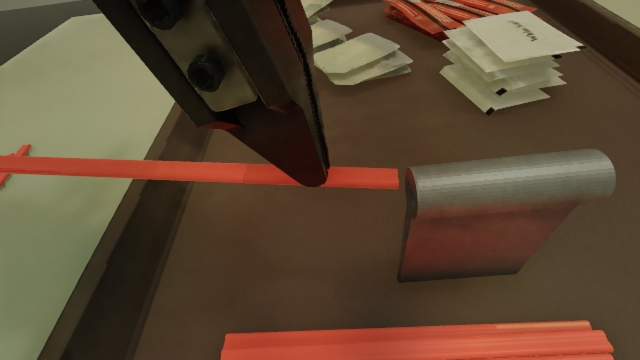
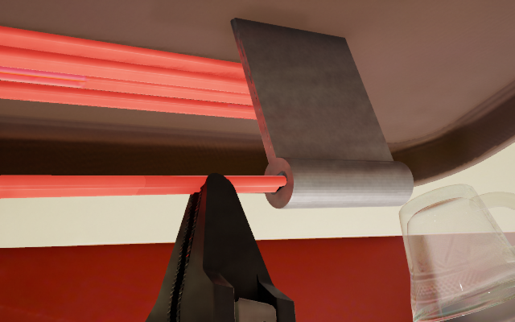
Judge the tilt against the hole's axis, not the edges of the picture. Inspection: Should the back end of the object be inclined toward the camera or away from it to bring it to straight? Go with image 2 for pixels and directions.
The back end should be inclined 8° away from the camera.
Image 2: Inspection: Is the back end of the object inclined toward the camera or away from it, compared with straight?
The back end is inclined 8° toward the camera.
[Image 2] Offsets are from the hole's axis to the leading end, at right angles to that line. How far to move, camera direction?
4.3 mm away from the camera.
